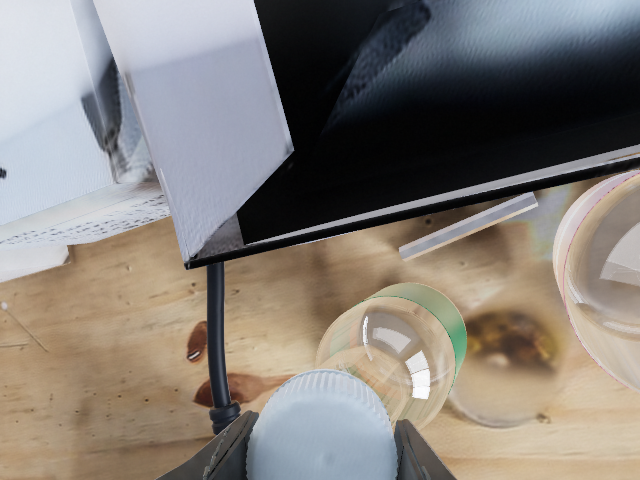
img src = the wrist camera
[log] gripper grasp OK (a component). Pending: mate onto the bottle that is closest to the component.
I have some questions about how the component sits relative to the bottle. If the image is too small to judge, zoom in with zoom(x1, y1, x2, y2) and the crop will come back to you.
zoom(220, 230, 470, 480)
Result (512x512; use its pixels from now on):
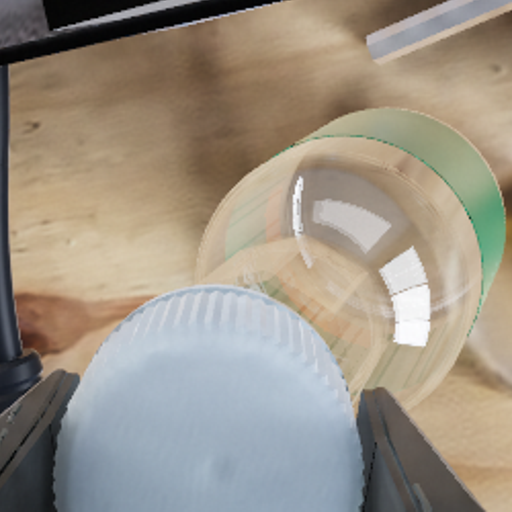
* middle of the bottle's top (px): (255, 370)
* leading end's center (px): (214, 420)
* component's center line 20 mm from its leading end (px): (207, 473)
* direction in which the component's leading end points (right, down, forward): [0.04, 0.05, 1.00]
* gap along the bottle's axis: 16.6 mm
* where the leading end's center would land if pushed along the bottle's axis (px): (255, 373)
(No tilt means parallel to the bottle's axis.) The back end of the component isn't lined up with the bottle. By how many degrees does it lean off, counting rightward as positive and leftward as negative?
+16°
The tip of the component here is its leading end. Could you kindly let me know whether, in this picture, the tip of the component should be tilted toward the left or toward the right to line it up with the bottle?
The tip should be tilted toward the right.
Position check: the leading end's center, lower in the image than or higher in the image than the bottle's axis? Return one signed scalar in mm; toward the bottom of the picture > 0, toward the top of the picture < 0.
0.4
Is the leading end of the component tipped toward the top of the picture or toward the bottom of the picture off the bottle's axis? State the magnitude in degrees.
down, 7°
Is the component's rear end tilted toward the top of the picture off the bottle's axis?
yes
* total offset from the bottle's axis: 0.4 mm
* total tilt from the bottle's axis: 18°
